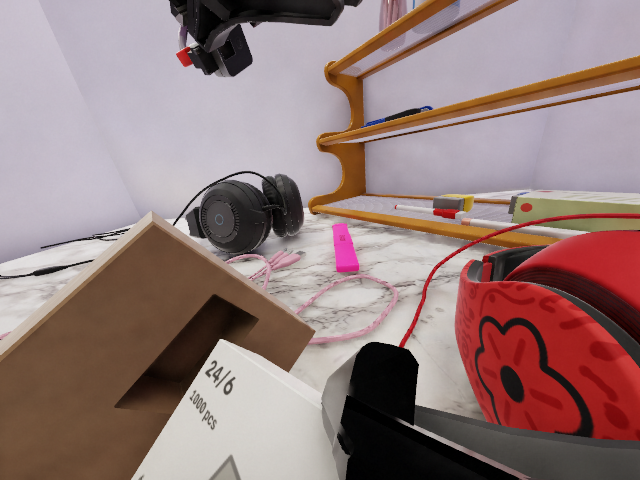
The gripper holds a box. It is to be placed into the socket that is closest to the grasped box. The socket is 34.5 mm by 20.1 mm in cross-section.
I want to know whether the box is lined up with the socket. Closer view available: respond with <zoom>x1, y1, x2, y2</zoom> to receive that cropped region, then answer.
<zoom>80, 140, 420, 480</zoom>
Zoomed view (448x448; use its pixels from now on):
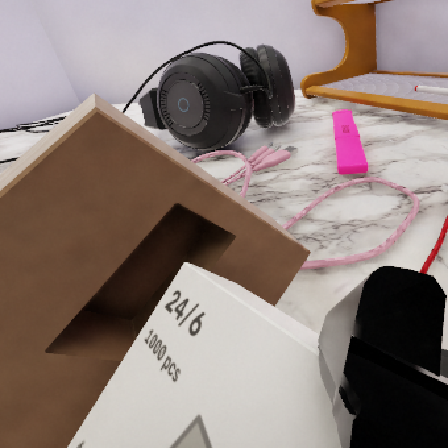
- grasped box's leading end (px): (166, 355)
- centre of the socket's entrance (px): (157, 284)
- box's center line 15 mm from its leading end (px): (206, 407)
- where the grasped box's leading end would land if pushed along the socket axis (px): (152, 301)

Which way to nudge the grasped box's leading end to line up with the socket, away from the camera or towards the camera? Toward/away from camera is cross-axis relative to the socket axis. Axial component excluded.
towards

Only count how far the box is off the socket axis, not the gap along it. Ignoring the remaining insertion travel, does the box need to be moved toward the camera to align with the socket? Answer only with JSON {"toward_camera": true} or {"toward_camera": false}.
{"toward_camera": true}

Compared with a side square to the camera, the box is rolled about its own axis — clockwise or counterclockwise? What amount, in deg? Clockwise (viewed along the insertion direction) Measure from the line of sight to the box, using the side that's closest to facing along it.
24.8° counterclockwise

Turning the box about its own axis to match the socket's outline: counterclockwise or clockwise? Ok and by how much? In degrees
0.8° counterclockwise

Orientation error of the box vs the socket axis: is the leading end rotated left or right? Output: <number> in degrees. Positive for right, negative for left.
-12.4

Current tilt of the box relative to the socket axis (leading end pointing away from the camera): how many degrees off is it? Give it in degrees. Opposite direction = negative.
9.8

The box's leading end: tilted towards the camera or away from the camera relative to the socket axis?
away
